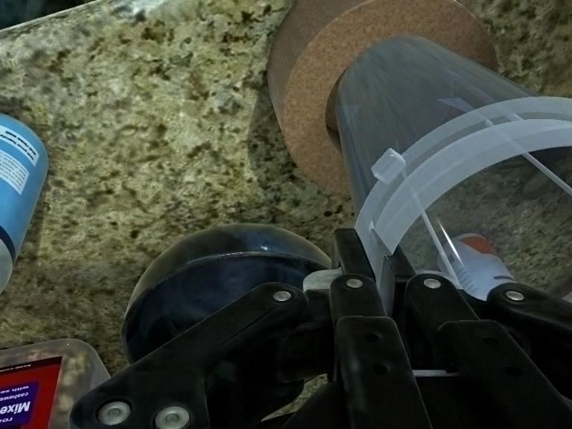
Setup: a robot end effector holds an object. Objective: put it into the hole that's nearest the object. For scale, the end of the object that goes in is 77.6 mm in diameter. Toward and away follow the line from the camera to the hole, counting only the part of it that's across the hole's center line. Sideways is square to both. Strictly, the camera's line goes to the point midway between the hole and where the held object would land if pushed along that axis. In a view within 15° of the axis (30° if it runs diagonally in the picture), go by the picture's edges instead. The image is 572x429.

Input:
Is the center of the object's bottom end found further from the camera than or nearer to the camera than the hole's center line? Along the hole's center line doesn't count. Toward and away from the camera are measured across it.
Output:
Nearer

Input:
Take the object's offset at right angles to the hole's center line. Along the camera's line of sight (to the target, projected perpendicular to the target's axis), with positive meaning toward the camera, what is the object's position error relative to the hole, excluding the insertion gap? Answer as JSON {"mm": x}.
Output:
{"mm": 9.4}

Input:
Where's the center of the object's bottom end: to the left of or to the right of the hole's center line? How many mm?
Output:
Right, 6.0 mm

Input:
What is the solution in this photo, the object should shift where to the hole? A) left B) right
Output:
A

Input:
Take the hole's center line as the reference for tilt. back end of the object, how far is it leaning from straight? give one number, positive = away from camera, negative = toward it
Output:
-8°

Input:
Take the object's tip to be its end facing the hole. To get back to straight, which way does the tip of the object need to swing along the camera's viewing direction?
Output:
Toward the camera

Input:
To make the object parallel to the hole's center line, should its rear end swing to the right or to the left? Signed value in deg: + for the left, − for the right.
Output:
-1

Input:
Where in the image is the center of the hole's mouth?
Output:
(391, 108)

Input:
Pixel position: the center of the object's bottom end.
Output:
(397, 99)

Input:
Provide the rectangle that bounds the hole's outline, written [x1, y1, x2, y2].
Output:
[325, 42, 455, 165]

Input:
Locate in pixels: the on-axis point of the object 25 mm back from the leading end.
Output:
(409, 116)

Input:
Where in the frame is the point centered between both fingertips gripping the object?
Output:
(360, 255)

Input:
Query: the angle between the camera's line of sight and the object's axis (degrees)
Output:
25°

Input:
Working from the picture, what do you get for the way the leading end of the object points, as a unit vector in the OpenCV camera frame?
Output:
[-0.07, -0.54, 0.84]

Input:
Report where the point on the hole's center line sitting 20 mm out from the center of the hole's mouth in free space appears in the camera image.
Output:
(402, 125)

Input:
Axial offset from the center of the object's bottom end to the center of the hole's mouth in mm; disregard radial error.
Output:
10.3 mm

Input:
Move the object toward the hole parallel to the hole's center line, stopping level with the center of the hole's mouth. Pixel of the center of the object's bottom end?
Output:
(391, 91)
